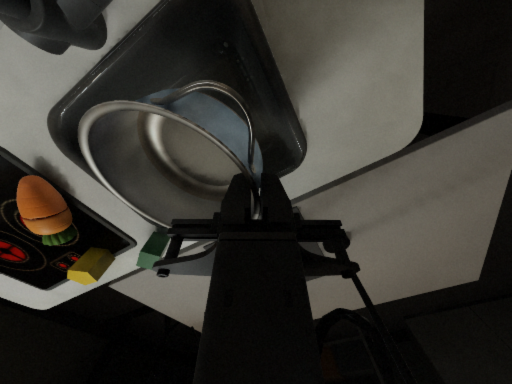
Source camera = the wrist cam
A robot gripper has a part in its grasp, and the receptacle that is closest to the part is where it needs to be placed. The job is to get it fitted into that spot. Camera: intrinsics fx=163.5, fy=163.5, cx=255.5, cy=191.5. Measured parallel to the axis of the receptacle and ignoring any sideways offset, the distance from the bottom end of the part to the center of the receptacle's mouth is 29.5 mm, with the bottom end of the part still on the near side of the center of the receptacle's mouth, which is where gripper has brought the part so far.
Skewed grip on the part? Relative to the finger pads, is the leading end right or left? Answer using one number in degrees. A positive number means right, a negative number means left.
11
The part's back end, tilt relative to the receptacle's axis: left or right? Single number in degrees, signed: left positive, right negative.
12
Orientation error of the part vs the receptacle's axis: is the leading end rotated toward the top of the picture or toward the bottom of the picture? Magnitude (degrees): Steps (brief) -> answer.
Leading end at [205, 153]
50 mm back along its center line: [178, 192]
If it were straight, that would be at [187, 179]
The difference has a component of 15.4 px toward the bottom of the picture
At about 1.29 px/mm, that's 15.4 / 1.29 = 11.9 mm
Its back end leans asin(11.9 / 50) = 14° that way, so its leading end points toward the top of the picture
So: 14° up
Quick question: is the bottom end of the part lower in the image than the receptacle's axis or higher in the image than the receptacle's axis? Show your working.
Leading end at [205, 153], receptacle at [181, 147]
Gap along the axis ≈ 29.5 mm
Pushed straight in, it lands at [212, 144]
Its miss has a component of 2.4 px toward the top of the picture
Scale that way ≈ 0.94 px/mm
Offset = 2.4 / 0.94 = 2.6 mm
So: Higher
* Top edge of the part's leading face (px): [187, 96]
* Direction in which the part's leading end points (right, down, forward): [0.19, -0.71, 0.68]
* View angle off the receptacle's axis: 28°
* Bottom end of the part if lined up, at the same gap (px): [169, 156]
